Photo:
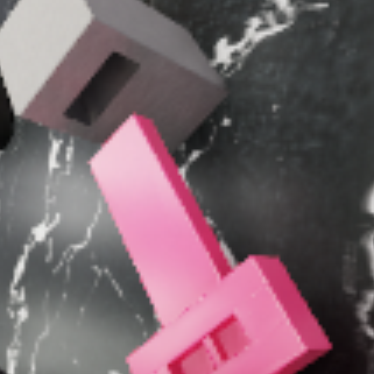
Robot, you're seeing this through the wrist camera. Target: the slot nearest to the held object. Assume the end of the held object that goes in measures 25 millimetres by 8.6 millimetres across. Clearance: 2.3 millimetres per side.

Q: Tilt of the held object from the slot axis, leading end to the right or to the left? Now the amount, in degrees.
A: 0 deg
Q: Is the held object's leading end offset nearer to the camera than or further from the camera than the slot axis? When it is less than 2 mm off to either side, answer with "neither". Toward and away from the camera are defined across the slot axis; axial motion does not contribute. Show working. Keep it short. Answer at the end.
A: Leading end at (118, 140), slot at (101, 90)
Gap along the axis ≈ 15.4 mm
Pushed straight in, it lands at (104, 111)
Its miss has a component of 19.8 px further from the camera
Scale that way ≈ 2.09 px/mm
Offset = 19.8 / 2.09 = 9.5 mm
=> further
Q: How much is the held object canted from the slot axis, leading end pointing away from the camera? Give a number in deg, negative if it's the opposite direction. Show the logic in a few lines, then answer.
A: Leading end at (118, 140)
50 mm back along its center line: (180, 264)
If it were straight, that would be at (176, 258)
The difference has a component of 7.4 px further from the camera
At about 1.64 px/mm, that's 7.4 / 1.64 = 4.5 mm
Its tail end leans asin(4.5 / 50) = 5° that way, so its leading end points nearer to the camera
=> -5
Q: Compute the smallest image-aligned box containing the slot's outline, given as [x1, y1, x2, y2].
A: [61, 50, 142, 126]
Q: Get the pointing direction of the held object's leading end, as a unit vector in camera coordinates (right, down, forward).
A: [-0.41, -0.76, 0.50]
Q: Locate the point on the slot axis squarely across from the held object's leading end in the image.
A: (116, 120)
